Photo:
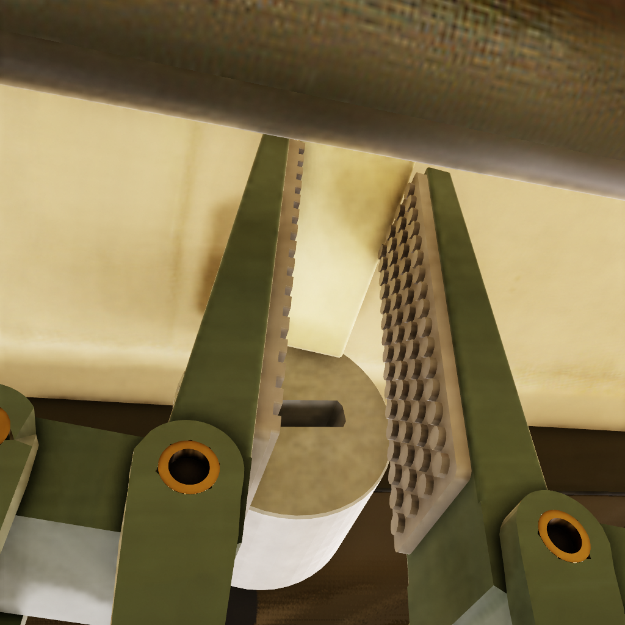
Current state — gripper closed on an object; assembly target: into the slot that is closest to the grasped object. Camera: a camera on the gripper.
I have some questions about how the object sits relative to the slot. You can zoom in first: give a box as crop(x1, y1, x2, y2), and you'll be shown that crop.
crop(50, 150, 400, 500)
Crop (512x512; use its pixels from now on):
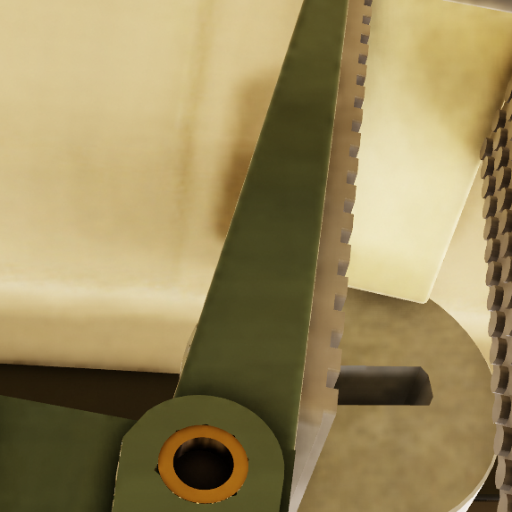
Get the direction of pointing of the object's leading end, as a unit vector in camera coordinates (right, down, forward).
[-0.26, 0.79, 0.55]
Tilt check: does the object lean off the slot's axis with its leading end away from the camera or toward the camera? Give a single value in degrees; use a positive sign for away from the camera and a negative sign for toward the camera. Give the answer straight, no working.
-10
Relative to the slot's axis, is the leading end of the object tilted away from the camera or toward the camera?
toward
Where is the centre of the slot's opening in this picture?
[347, 385]
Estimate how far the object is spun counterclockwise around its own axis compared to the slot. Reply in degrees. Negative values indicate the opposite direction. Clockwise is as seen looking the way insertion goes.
-13
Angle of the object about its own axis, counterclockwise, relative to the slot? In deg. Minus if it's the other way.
-13
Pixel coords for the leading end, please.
[358, 285]
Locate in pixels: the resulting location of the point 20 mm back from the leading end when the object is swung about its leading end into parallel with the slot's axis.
[389, 196]
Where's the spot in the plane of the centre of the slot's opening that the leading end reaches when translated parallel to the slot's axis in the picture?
[354, 294]
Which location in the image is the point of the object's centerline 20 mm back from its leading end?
[391, 181]
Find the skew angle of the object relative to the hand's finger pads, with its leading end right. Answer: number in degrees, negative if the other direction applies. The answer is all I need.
0
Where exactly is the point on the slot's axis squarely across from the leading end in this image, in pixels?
[350, 376]
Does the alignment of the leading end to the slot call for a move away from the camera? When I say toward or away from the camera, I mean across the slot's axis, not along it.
no
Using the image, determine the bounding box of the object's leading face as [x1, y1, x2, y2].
[287, 263, 426, 307]
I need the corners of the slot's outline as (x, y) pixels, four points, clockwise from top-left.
[257, 364], [426, 366], [435, 405], [261, 405]
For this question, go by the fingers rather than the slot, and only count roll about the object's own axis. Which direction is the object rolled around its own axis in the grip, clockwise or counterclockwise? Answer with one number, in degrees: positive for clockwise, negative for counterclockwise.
1
